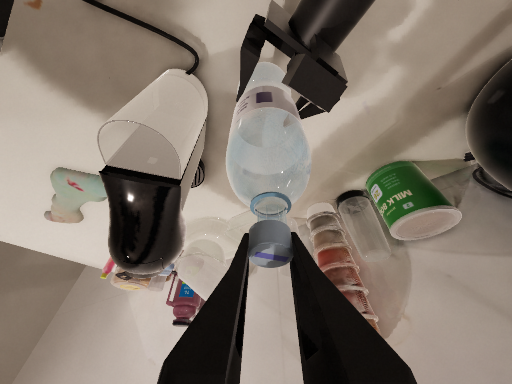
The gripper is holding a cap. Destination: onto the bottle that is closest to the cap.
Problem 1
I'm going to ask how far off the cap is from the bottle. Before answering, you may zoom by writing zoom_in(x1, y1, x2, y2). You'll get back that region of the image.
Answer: zoom_in(210, 200, 310, 300)
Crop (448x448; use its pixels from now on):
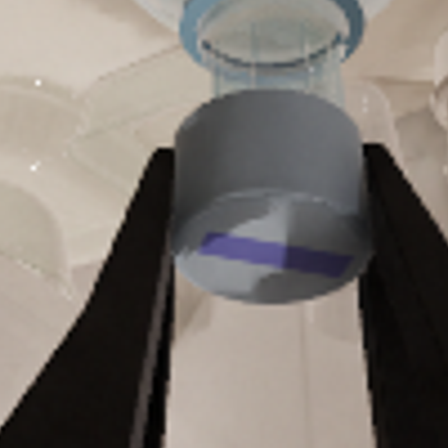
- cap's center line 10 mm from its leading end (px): (269, 209)
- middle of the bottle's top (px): (277, 123)

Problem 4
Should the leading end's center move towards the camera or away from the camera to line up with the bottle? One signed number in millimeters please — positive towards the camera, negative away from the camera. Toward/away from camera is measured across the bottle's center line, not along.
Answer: -5.6

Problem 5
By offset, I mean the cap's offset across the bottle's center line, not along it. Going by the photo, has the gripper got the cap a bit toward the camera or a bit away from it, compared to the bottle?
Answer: A bit toward the camera, 5.6 mm.

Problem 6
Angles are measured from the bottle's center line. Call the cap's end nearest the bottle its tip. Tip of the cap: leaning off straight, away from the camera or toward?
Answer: Away
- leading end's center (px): (266, 151)
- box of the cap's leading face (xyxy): [172, 87, 362, 207]
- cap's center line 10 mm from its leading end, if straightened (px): (270, 214)
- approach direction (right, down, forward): [0.01, -0.73, 0.68]
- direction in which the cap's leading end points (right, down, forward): [0.02, -0.64, 0.77]
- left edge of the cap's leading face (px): (172, 155)
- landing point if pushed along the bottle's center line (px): (264, 104)
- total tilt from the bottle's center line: 8°
